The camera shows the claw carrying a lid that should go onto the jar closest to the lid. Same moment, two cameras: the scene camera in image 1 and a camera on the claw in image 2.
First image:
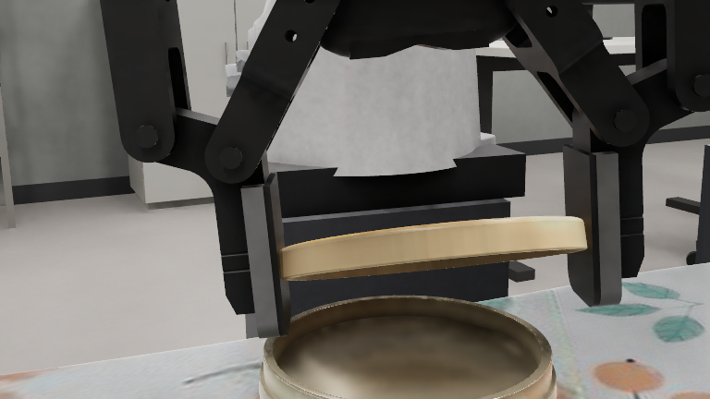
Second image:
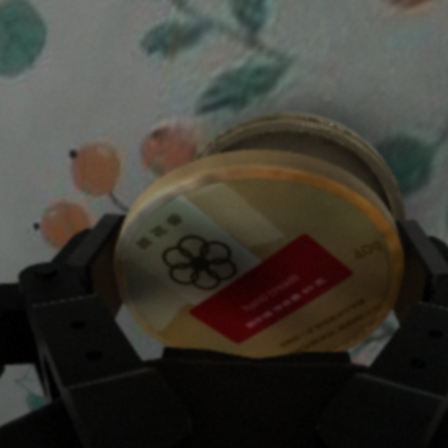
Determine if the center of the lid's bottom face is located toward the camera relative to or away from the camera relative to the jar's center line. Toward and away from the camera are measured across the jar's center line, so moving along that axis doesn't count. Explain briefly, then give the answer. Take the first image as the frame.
The first image: leading end at (431, 265), jar at (406, 342)
The second image: leading end at (259, 269), jar at (286, 241)
Let g be the gap along the axis, d the offset away from the first image's camera, and s the offset to the right in the first image
s ≈ 6.3 mm
In the first image it looks 18.7 mm out along the axis: 0.92 g + 0.39 d - 0.01 s = 18.7
In the second image it looks 8.1 mm out along the axis: 0.36 g + 0.93 d - 0.05 s = 8.1
Solving: g = 19.8 mm, d = 1.4 mm
Answer: away

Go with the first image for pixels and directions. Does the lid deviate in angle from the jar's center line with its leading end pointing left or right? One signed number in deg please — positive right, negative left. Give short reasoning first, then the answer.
Leading end at (431, 265)
10 mm back along its center line: (427, 225)
If it were straight, that would be at (431, 226)
The difference has a component of 4.4 px left
At about 4.08 px/mm, that's 4.4 / 4.08 = 1.1 mm
Its back end leans asin(1.1 / 10) = 6° that way, so its leading end points right
Answer: 6

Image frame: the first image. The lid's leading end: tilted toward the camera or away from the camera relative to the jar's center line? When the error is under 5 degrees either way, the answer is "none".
toward

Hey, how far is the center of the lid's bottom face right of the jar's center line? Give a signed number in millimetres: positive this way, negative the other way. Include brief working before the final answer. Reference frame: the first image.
Leading end at (431, 265), jar at (406, 342)
Gap along the axis ≈ 19.8 mm
Pushed straight on, it lands at (431, 340)
Its miss has a component of 25.1 px right
Scale that way ≈ 3.98 px/mm
Offset = 25.1 / 3.98 = 6.3 mm
Answer: 6.3
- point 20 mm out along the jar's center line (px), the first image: (406, 266)
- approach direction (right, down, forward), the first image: [0.02, 0.98, 0.22]
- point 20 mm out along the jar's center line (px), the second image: (283, 269)
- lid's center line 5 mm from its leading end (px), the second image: (258, 283)
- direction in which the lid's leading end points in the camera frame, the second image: [0.05, -0.46, 0.89]
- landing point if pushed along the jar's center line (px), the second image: (264, 242)

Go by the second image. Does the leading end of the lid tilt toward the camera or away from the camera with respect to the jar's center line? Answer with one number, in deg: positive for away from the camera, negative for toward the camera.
-19
